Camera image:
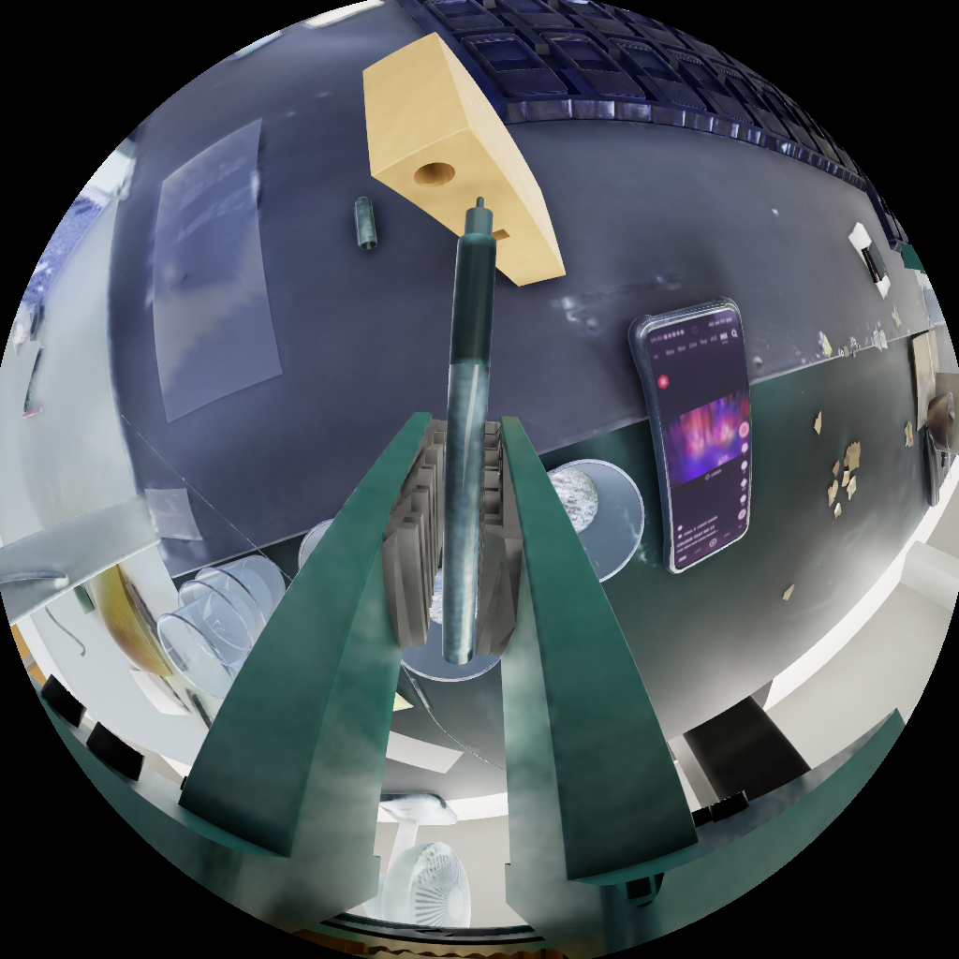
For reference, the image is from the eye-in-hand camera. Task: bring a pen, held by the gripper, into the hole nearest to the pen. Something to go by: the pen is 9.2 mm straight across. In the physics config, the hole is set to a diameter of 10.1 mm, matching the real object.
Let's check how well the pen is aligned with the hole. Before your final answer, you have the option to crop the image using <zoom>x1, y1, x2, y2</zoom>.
<zoom>330, 60, 550, 280</zoom>
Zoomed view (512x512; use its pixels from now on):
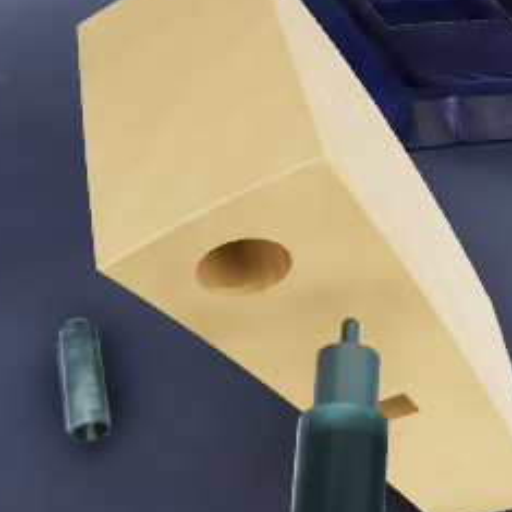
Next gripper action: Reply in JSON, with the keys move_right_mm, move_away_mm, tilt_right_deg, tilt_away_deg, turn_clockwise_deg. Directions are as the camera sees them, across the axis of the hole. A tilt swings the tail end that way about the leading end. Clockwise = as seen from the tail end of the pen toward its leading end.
{"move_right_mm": -9.6, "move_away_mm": -5.7, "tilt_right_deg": 14, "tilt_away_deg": 0, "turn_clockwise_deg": 0}
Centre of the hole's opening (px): (243, 268)
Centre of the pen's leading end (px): (350, 319)
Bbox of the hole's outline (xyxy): [195, 238, 291, 295]
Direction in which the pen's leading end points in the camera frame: [0.05, -0.97, -0.22]
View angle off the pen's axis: 55 degrees
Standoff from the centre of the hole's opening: 6 mm
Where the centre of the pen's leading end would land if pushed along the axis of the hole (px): (340, 279)
